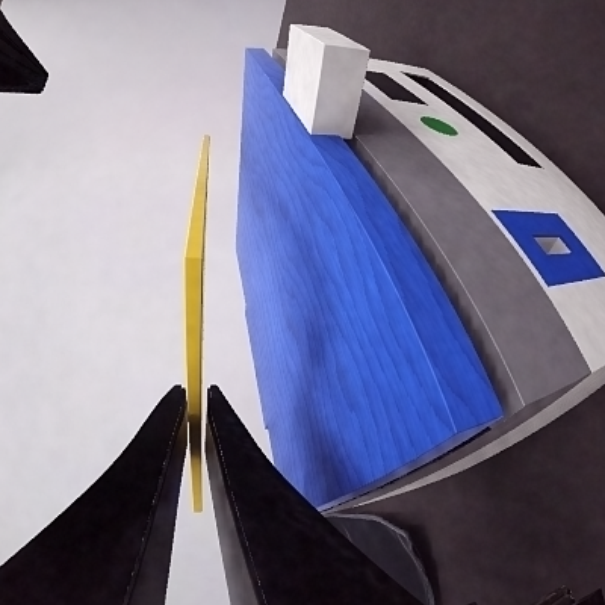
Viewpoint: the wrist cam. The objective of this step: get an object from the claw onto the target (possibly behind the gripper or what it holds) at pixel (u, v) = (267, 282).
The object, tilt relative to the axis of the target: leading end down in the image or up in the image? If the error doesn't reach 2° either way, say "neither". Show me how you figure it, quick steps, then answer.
Leading end at (203, 291)
10 mm back along its center line: (179, 291)
If it were straight, that would be at (179, 293)
The difference has a component of 2.4 px up in the image
At about 2.45 px/mm, that's 2.4 / 2.45 = 1.0 mm
Its rear end leans asin(1.0 / 10) = 6° that way, so its leading end points down in the image
Final answer: down

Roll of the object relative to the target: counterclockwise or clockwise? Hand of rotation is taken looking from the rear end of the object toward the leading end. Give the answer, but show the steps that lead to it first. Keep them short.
Across its leading end, its midline runs from (202, 380) to (208, 163)
Matched to the target, that would run from (202, 355) to (207, 182)
So it's rolled about 17° counterclockwise
Final answer: counterclockwise

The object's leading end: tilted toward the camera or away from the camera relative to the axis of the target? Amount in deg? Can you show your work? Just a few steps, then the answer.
If it were straight, the object would be seen about 89° from end-on
It's seen about 90° from end-on
Its rear end leans 90 - 89 = 1° away from the camera, so its leading end points toward the camera
Final answer: 1° toward

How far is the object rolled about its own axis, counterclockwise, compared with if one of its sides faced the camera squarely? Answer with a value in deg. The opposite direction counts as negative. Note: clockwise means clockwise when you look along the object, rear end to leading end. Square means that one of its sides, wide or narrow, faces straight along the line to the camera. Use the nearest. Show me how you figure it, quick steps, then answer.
Across its leading end, its midline runs from (202, 380) to (208, 163)
Square to the camera, that would run from (202, 415) to (208, 168)
So it's rolled about 33° clockwise
Final answer: -33

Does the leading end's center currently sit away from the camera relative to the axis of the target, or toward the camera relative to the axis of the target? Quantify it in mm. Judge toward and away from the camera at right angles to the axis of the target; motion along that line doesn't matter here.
Hard to tell from this view: somewhere between 11.0 mm toward and 3.0 mm away. I'd look again from closer, or from another side.
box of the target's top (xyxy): [234, 46, 458, 522]
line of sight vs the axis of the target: 79°
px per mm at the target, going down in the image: 2.4
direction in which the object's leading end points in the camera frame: [1.00, 0.03, 0.08]

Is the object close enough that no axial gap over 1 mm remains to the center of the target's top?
no
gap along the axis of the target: 26.8 mm
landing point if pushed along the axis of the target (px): (268, 287)
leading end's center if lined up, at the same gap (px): (203, 287)
